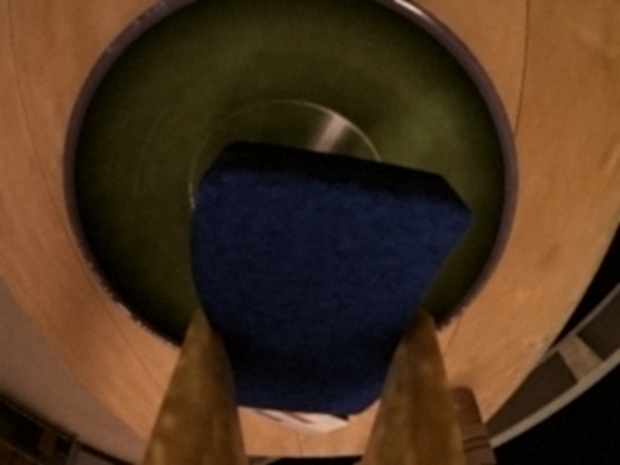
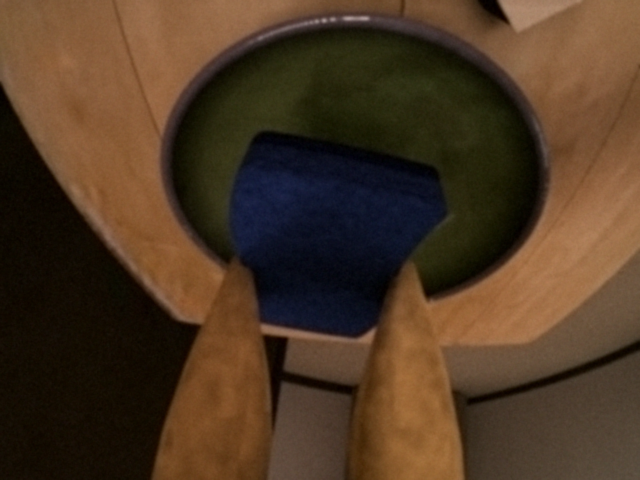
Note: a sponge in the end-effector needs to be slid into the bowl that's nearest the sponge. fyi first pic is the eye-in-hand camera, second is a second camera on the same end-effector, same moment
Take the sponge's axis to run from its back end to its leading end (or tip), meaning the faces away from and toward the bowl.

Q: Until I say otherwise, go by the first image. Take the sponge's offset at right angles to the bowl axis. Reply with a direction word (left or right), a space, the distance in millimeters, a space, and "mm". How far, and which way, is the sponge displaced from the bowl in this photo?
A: right 13.4 mm
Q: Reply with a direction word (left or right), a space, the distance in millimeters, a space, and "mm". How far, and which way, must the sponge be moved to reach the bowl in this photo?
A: left 13.4 mm
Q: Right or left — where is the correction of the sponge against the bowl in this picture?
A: Left
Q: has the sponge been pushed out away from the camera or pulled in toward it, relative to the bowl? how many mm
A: pushed out away from the camera, 7.4 mm
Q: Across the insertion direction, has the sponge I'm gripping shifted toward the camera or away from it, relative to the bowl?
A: It has shifted away from the camera.
